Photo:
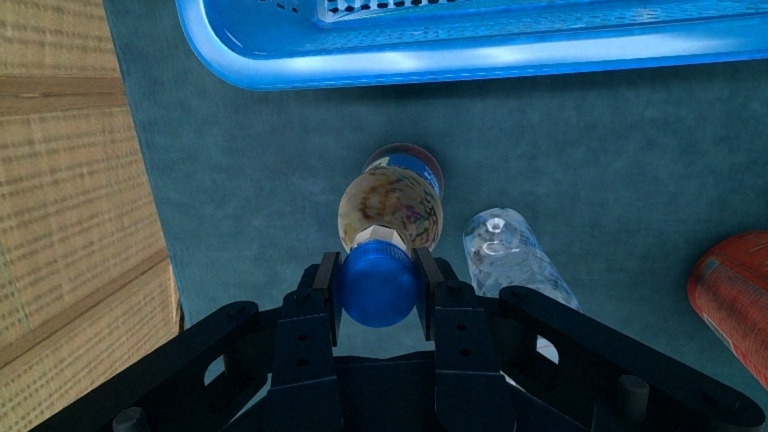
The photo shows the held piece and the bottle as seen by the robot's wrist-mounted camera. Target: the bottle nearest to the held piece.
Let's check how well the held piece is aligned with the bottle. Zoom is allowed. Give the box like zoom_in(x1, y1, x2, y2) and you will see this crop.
zoom_in(330, 200, 440, 310)
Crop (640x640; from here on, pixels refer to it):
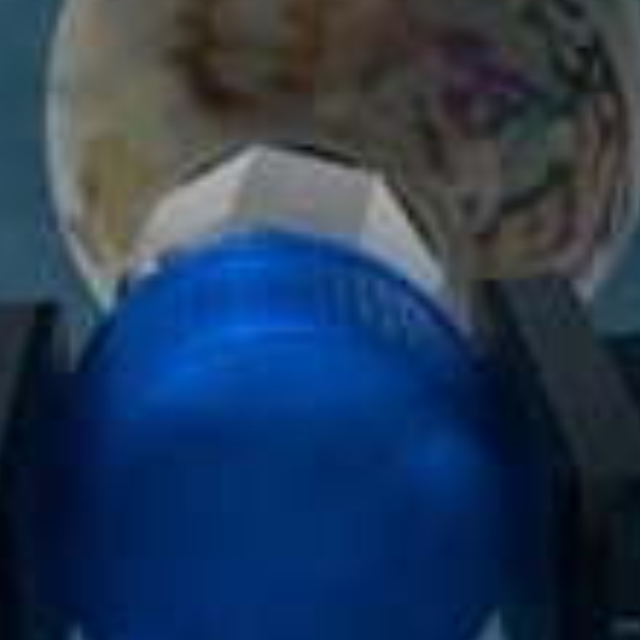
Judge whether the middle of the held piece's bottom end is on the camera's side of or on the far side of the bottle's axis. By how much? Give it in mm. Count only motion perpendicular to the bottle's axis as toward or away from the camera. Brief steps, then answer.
Leading end at [275, 435], bottle at [259, 372]
Gap along the axis ≈ 6.1 mm
Pushed straight on, it lands at [287, 396]
Its miss has a component of 13.4 px away from the camera
Scale that way ≈ 11.96 px/mm
Offset = 13.4 / 11.96 = 1.1 mm
=> 1.1 mm to the far side
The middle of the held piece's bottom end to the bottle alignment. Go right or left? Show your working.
Leading end at [275, 435], bottle at [259, 372]
Gap along the axis ≈ 6.1 mm
Pushed straight on, it lands at [287, 396]
Its miss has a component of 34.6 px right
Scale that way ≈ 13.48 px/mm
Offset = 34.6 / 13.48 = 2.6 mm
=> Left
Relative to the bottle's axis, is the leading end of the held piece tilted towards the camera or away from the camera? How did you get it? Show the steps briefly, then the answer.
Leading end at [275, 435]
10 mm back along its center line: [281, 494]
If it were straight, that would be at [254, 506]
The difference has a component of 18.5 px towards the camera
At about 12.93 px/mm, that's 18.5 / 12.93 = 1.4 mm
Its rear end leans asin(1.4 / 10) = 8° that way, so its leading end points away from the camera
=> Away
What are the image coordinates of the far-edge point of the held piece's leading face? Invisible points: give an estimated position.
[219, 623]
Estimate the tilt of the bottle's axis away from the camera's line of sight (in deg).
28
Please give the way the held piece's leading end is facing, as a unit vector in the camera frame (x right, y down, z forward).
[-0.06, -0.24, 0.97]
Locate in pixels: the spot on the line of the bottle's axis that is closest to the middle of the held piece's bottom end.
[246, 410]
